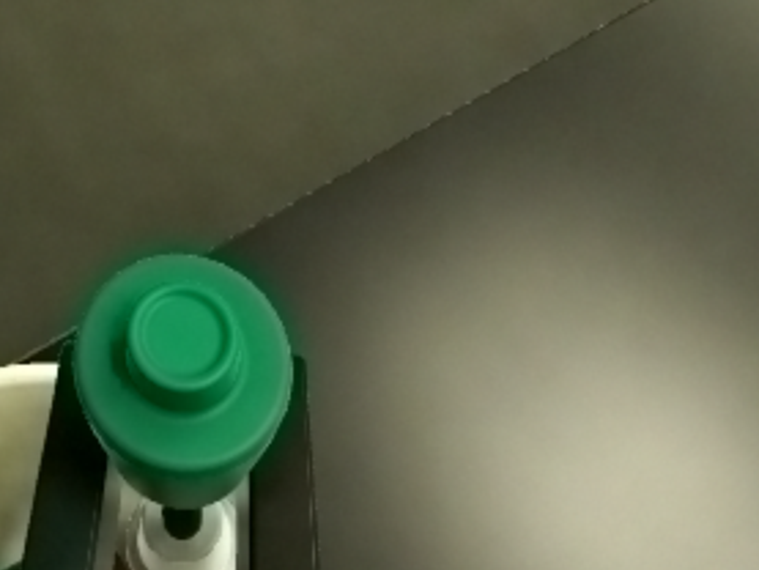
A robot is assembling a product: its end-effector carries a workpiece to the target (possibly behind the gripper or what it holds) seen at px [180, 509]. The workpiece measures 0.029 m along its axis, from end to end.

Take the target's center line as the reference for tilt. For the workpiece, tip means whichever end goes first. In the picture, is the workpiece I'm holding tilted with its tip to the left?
Yes
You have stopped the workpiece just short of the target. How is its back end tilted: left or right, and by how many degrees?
Right, 5°
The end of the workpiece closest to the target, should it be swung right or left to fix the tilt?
It should be swung right.
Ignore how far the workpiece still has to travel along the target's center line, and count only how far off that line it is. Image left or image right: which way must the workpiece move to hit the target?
Image left
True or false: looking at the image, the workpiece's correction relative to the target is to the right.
False
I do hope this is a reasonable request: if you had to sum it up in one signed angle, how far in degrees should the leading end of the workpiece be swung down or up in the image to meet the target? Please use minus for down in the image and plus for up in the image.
+7°
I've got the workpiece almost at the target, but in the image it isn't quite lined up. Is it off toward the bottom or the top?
top
